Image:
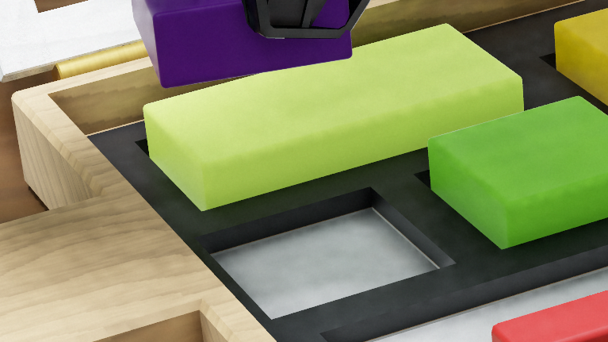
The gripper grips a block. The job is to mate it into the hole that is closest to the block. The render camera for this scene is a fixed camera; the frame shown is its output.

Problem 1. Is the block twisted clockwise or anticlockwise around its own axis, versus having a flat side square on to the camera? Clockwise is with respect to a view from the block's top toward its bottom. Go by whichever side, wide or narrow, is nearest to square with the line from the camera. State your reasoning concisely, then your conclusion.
Across its bottom, its midline runs from (147, 55) to (333, 25)
Square to the camera, that would run from (146, 50) to (335, 30)
So it's rolled about 8° anticlockwise
Answer: anticlockwise
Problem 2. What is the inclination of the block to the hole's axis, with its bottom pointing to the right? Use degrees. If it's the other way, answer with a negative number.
-1
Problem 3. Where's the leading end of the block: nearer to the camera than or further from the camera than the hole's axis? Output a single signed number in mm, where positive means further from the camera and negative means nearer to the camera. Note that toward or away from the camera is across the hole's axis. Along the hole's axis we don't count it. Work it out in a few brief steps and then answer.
Bottom at (240, 40), hole at (322, 250)
Gap along the axis ≈ 34.4 mm
Pushed straight in, it lands at (265, 251)
Its miss has a component of 5.2 px further from the camera
Scale that way ≈ 3.16 px/mm
Offset = 5.2 / 3.16 = 1.6 mm
Answer: 1.6
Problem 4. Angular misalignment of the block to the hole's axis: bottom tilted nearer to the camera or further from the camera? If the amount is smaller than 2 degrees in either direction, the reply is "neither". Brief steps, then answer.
If it were straight, the block would be seen about 67° from end-on
It's seen about 68° from end-on
Its top leans 68 - 67 = 1° further from the camera, so its bottom points nearer to the camera
Answer: neither
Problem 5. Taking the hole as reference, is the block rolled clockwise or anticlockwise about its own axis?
clockwise
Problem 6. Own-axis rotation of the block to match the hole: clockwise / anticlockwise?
anticlockwise
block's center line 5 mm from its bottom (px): (237, 7)
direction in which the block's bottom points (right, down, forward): [0.09, 0.88, 0.46]
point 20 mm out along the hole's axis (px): (310, 129)
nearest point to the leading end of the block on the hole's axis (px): (300, 38)
